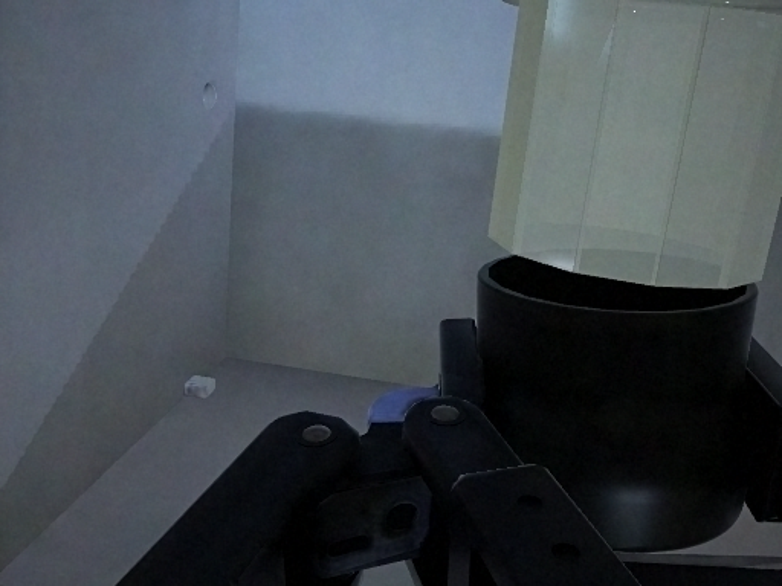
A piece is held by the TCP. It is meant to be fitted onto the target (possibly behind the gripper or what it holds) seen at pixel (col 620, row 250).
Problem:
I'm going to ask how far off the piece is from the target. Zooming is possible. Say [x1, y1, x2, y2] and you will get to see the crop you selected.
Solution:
[322, 126, 782, 586]
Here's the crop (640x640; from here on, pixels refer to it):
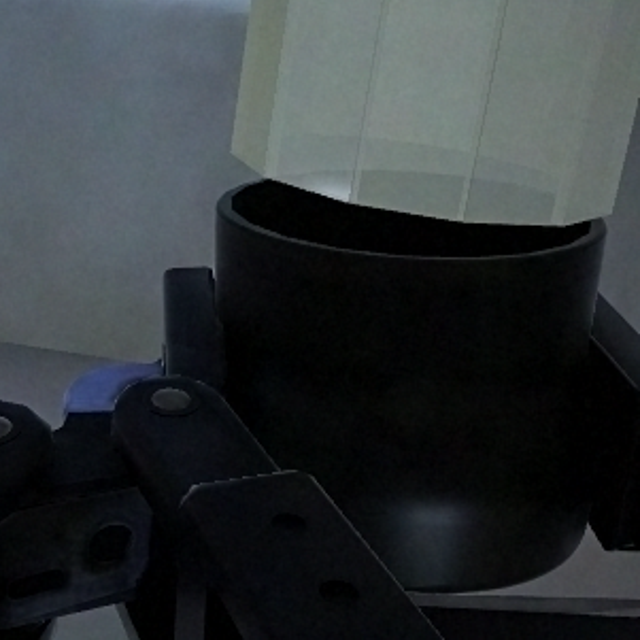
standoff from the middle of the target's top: 0.0068 m
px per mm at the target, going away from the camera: 1.8
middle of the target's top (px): (415, 172)
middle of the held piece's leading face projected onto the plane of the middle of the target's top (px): (414, 153)
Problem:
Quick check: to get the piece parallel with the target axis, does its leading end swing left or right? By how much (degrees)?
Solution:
right, 6°
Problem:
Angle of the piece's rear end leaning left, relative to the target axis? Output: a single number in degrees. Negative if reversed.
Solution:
-6
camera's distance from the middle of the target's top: 13.4 cm
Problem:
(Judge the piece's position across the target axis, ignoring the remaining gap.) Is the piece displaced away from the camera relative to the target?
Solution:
Yes
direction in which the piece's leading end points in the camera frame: [-0.01, -0.96, -0.27]
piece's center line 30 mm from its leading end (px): (389, 427)
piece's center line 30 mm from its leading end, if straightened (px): (365, 425)
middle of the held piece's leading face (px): (404, 206)
